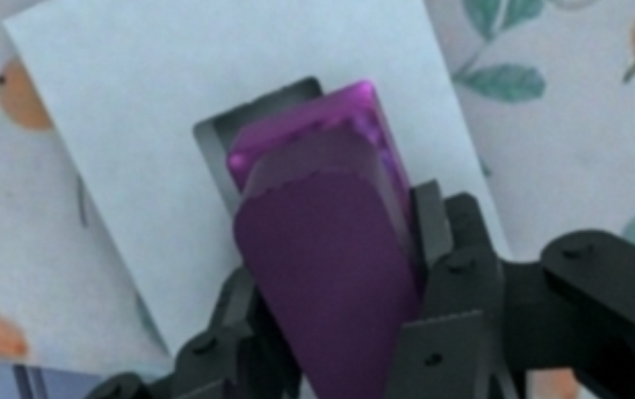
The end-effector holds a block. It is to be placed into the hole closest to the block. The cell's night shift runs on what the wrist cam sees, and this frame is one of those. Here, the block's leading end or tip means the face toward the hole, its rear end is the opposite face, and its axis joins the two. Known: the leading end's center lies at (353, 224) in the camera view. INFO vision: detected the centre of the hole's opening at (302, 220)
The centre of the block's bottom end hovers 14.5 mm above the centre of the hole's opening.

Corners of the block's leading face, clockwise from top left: (236, 128), (370, 76), (456, 307), (340, 343)
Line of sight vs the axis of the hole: 13.4°
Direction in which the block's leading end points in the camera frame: [0.02, -0.51, 0.86]
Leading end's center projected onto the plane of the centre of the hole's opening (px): (355, 212)
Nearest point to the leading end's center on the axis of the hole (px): (296, 232)
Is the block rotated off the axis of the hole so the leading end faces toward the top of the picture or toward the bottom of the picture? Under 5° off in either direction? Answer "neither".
Up
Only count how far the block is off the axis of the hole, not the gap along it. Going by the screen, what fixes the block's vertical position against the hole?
Bring it lower
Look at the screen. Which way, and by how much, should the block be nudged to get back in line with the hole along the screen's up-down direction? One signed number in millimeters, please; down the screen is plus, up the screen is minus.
+2 mm
